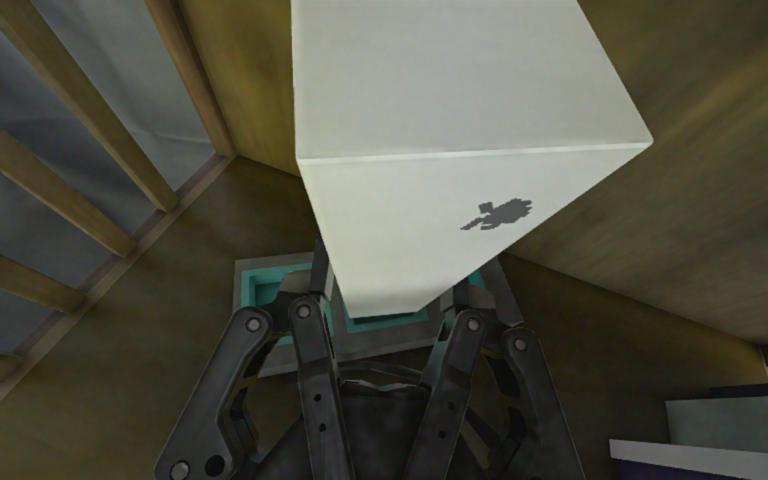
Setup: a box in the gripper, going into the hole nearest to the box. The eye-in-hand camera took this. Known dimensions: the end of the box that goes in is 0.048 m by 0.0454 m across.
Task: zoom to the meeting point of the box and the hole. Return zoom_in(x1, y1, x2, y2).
zoom_in(240, 0, 680, 440)
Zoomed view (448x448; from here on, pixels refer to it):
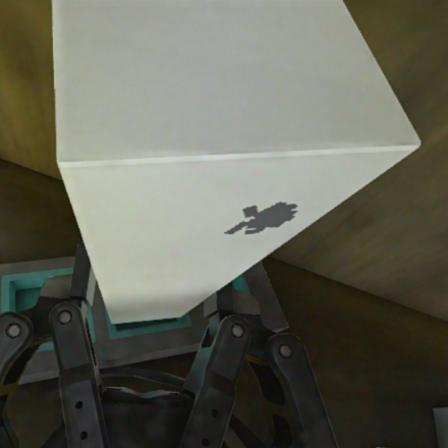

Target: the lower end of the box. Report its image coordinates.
[142, 287]

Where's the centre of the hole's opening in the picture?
[143, 294]

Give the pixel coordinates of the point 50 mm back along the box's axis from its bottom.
[147, 266]

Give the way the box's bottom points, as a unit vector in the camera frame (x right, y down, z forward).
[-0.07, 0.36, 0.93]

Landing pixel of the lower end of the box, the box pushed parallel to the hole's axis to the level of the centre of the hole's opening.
[140, 292]

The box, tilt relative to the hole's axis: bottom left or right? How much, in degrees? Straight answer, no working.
Right, 0.1 degrees

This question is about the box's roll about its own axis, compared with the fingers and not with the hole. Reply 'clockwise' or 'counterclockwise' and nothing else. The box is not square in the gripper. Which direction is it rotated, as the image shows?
counterclockwise

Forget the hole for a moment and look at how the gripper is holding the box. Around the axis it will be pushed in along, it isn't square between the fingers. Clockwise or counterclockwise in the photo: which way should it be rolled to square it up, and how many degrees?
clockwise, 10.5 degrees

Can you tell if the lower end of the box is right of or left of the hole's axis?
Left

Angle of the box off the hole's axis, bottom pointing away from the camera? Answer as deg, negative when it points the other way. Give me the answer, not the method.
10.3

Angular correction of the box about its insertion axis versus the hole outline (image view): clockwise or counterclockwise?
counterclockwise
